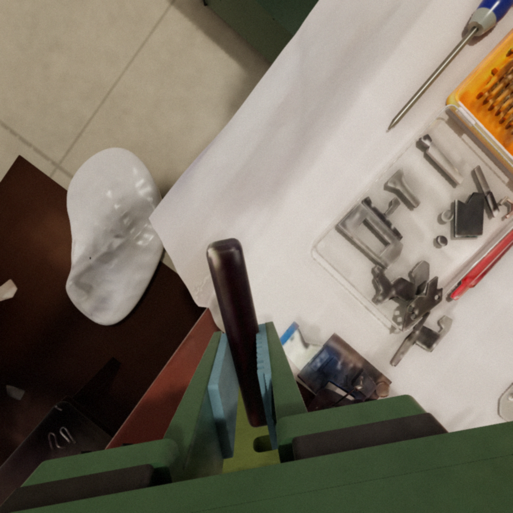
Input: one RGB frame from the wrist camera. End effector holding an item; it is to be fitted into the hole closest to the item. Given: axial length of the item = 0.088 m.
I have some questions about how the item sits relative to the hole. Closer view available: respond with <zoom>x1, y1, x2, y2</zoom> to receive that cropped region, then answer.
<zoom>160, 273, 400, 513</zoom>
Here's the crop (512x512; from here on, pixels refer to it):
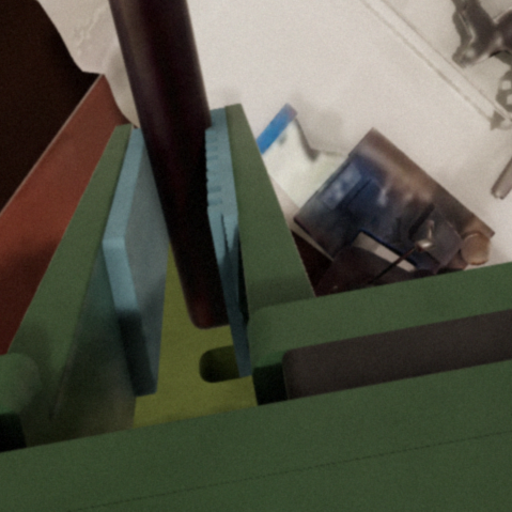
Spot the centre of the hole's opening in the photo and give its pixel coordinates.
(229, 362)
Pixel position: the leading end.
(220, 314)
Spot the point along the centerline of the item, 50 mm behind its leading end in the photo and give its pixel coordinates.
(175, 121)
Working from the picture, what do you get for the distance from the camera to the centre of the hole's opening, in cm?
18.5 cm
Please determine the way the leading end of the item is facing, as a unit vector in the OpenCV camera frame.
[0.17, 0.91, 0.38]
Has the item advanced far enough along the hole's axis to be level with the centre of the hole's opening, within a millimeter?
No
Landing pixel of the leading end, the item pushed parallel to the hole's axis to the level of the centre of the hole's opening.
(235, 389)
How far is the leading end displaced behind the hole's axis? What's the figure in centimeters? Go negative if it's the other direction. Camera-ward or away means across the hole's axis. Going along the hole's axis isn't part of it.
-0.9
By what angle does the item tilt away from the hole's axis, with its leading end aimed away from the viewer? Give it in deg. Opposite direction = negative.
15.7
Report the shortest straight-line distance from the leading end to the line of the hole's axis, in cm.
0.9 cm
